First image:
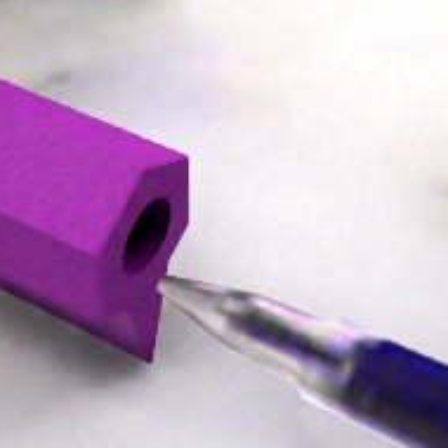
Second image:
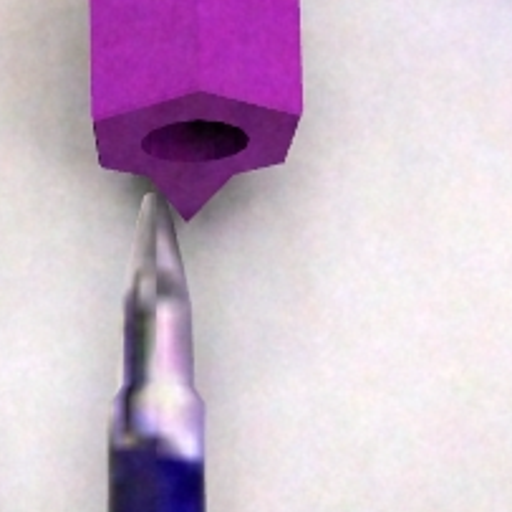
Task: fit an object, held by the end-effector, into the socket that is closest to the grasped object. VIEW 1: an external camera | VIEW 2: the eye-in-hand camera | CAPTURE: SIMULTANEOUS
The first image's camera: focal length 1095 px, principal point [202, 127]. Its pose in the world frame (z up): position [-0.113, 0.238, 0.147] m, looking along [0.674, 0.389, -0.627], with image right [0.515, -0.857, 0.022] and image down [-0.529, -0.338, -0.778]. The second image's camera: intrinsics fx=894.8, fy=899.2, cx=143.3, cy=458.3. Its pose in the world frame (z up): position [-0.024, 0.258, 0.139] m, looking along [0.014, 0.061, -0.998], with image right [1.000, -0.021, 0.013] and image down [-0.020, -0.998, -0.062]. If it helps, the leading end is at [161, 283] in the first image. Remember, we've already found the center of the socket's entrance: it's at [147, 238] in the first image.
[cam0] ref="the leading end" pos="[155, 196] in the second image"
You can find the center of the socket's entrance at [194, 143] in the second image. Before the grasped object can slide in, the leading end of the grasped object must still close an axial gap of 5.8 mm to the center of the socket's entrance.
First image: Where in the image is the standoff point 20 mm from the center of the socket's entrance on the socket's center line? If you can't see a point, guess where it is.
[264, 291]

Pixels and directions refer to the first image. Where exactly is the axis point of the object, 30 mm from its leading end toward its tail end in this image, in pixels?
[348, 369]

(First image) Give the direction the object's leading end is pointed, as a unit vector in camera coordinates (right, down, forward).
[-0.85, -0.33, 0.41]

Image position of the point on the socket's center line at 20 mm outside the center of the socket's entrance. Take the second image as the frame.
[198, 303]

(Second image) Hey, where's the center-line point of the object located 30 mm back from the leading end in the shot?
[157, 435]

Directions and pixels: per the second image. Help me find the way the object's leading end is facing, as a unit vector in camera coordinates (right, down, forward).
[-0.01, -1.00, 0.08]

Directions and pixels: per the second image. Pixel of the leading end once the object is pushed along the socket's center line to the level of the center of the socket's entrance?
[154, 150]

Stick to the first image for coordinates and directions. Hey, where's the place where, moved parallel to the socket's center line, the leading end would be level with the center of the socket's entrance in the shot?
[128, 267]

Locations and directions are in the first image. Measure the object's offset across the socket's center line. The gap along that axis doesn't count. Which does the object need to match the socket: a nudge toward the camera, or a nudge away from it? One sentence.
It needs a nudge away from the camera.

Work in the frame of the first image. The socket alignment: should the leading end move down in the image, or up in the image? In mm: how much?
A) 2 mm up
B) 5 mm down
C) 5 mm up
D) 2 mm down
C

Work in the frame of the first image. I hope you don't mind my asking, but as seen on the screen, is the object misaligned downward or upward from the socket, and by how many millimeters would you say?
Downward, 5 mm
